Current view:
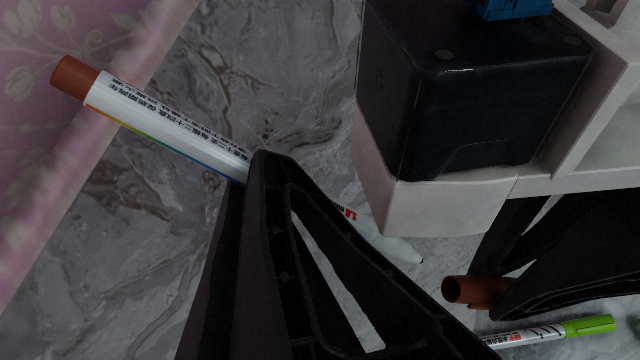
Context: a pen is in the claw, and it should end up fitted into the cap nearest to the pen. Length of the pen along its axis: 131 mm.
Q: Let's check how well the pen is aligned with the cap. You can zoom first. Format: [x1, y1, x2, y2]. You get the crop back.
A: [350, 200, 490, 340]
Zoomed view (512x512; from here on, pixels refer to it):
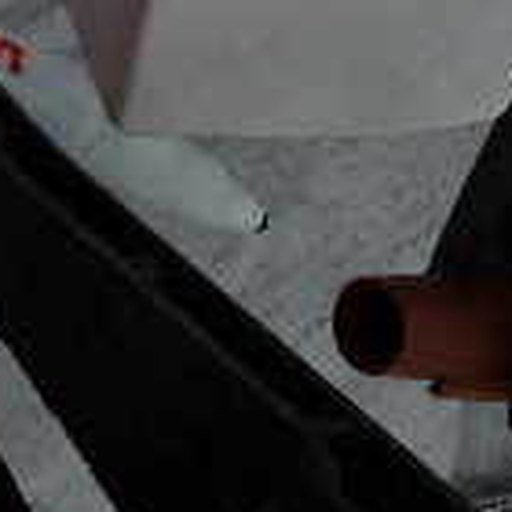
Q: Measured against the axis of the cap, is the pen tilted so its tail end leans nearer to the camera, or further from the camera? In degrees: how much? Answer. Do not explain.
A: nearer, 7°
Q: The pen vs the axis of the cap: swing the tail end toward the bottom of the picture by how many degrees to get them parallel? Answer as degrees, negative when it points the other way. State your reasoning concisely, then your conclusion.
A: Leading end at (265, 225)
30 mm back along its center line: (63, 120)
If it were straight, that would be at (28, 209)
The difference has a component of 89.1 px toward the top of the picture
At about 10.5 px/mm, that's 89.1 / 10.5 = 8.5 mm
Its tail end leans asin(8.5 / 30) = 16° that way, so its leading end points toward the bottom of the picture
So: 16
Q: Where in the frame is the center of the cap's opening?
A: (367, 325)
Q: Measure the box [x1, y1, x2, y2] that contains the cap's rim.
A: [335, 281, 400, 370]
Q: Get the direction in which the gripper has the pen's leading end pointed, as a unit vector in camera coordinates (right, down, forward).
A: [0.77, 0.44, 0.47]
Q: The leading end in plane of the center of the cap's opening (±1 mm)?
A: no
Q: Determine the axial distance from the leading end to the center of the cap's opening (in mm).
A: 16.3 mm
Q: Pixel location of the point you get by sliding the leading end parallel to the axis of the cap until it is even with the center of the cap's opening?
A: (376, 233)
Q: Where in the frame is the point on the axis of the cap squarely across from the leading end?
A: (255, 321)
